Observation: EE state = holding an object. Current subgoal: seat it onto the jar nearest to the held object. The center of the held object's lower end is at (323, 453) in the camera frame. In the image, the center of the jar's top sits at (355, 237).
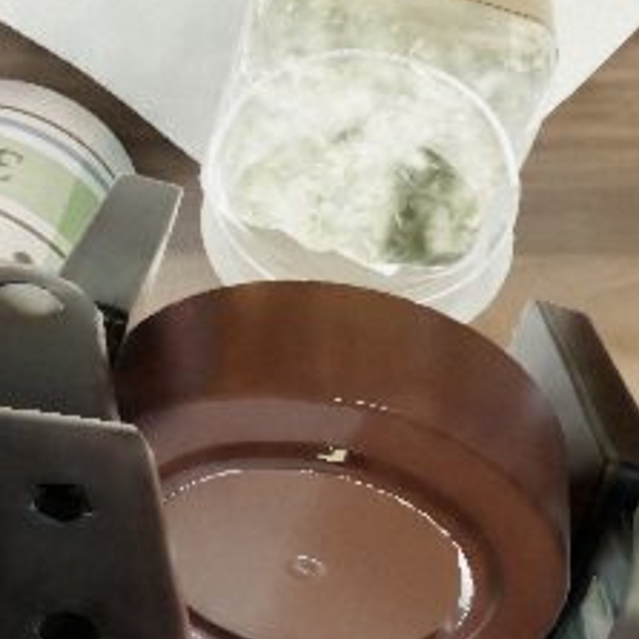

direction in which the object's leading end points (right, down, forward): [0.14, -0.60, 0.79]
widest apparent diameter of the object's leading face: 481 px
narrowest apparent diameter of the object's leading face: 305 px
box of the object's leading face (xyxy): [93, 278, 565, 592]

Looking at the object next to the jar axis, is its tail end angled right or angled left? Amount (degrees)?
left, 1°

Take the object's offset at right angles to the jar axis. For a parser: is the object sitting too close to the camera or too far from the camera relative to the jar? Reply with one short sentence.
It is too close to the camera.

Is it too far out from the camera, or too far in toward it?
Too far in toward the camera, 3 mm.
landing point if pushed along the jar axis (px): (356, 220)
